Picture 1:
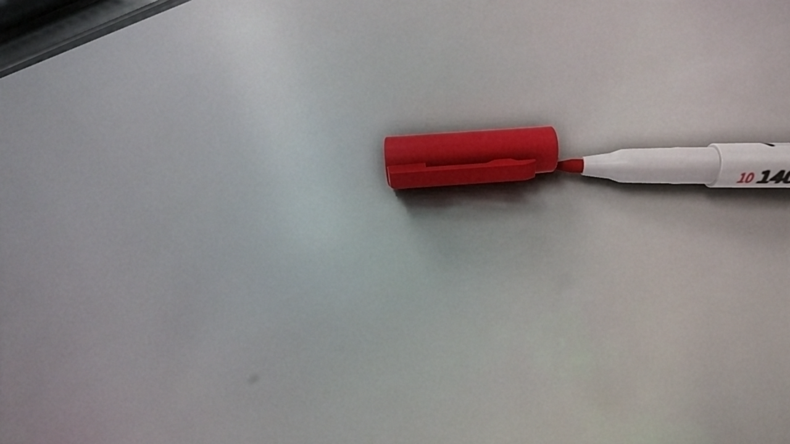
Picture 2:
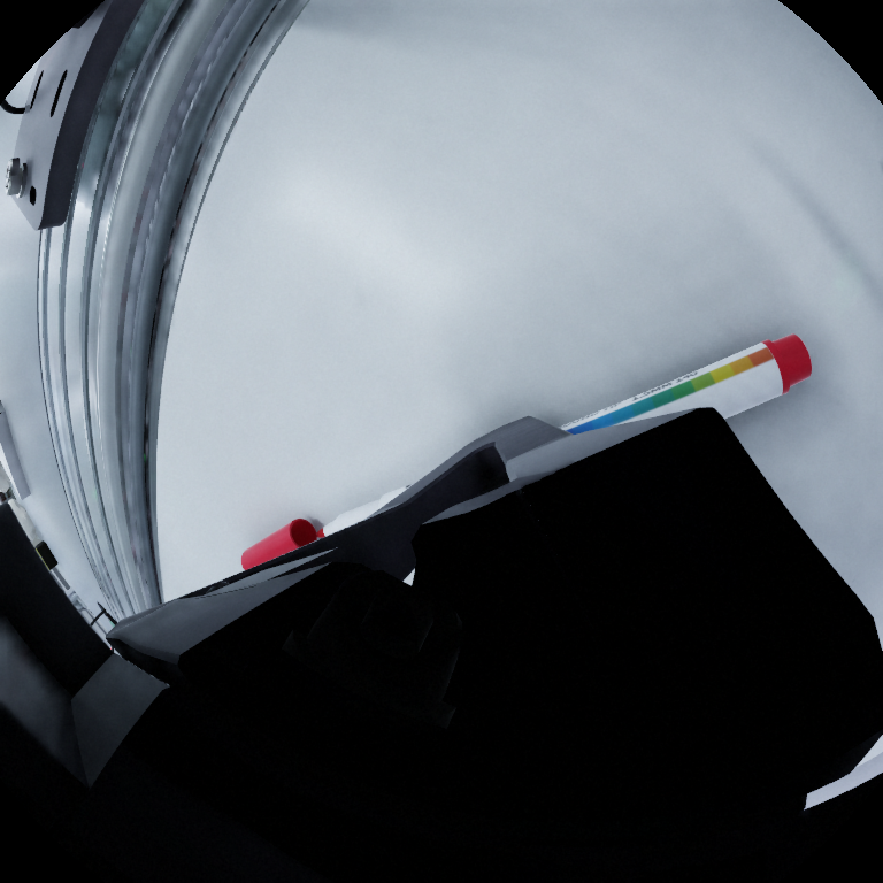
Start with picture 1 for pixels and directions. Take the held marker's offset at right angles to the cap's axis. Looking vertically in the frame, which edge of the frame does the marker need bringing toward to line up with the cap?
The top edge
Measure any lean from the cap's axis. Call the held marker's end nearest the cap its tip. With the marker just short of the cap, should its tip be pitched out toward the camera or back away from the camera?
Out toward the camera
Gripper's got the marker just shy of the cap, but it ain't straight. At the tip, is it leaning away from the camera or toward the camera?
Away
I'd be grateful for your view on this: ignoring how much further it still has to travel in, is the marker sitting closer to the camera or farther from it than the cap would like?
farther
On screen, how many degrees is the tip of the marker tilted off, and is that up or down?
4°, up
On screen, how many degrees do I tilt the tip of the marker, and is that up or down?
4°, down
